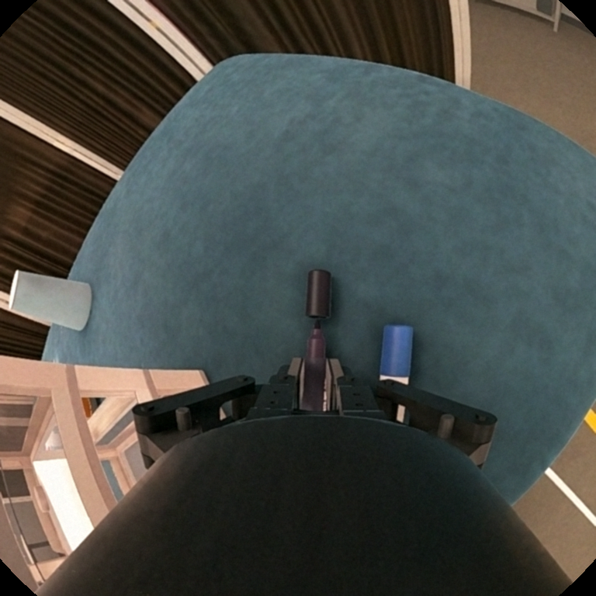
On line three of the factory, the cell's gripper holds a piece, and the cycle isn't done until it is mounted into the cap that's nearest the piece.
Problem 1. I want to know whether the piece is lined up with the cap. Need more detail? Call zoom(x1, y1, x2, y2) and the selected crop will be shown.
zoom(270, 280, 370, 380)
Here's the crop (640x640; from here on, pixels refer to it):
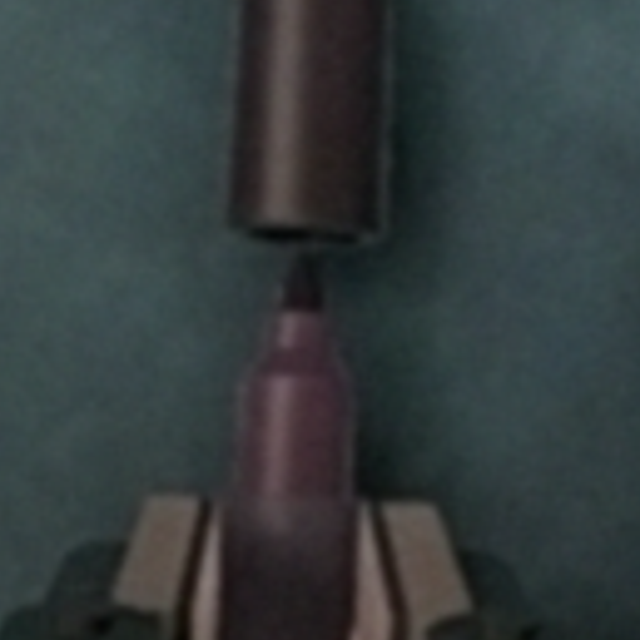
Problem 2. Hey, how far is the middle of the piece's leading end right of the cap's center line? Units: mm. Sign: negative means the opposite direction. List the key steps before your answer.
Leading end at x=303, y=255, cap at x=303, y=236
Gap along the axis ≈ 2.8 mm
Pushed straight in, it lands at x=304, y=229
Its miss has a component of 0.2 px right
Scale that way ≈ 9.35 px/mm
Offset = 0.2 / 9.35 = 0.0 mm
Answer: 0.0
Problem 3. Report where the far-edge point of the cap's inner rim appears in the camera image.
x=303, y=243
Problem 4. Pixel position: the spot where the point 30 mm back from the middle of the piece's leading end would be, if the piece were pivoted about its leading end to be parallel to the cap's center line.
x=288, y=541
